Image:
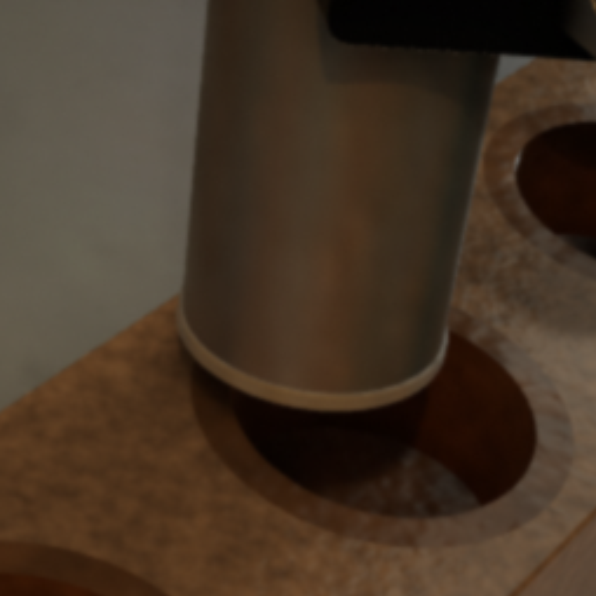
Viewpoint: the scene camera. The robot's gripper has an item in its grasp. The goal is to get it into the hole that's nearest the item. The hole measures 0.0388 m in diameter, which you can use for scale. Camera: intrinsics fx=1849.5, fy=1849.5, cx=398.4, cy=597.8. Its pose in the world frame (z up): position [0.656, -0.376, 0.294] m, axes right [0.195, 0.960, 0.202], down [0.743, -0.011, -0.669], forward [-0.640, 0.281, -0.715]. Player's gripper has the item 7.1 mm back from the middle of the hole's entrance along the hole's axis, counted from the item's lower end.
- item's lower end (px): (311, 330)
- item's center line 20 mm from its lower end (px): (333, 186)
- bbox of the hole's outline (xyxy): [231, 306, 536, 518]
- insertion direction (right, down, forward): [-0.20, 0.67, 0.72]
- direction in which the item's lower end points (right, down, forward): [-0.15, 0.73, 0.66]
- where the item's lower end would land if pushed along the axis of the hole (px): (302, 374)
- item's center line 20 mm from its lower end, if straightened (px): (341, 195)
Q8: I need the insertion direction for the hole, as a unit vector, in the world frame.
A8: [0.00, 0.00, -1.00]
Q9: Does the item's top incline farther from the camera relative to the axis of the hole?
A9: yes
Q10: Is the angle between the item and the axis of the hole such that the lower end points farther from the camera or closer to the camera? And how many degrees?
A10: 4° closer
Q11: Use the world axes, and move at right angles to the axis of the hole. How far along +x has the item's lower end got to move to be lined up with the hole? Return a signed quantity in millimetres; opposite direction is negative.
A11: 5.6
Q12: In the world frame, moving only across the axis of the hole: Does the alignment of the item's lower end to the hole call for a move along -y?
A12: no
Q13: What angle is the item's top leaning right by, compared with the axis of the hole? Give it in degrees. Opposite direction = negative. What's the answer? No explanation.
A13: -3
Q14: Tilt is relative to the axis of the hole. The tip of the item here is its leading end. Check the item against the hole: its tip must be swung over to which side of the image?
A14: Left
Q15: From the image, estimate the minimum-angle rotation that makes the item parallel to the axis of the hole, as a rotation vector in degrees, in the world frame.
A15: [-2, 5, 0]
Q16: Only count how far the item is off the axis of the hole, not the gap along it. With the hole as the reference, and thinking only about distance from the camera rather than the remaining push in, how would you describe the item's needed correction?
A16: Closer to the camera
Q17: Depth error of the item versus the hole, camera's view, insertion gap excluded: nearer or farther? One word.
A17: farther
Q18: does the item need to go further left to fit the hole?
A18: no
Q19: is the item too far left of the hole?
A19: yes
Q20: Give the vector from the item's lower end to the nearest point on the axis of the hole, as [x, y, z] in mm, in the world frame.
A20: [5.6, 9.6, 0.0]
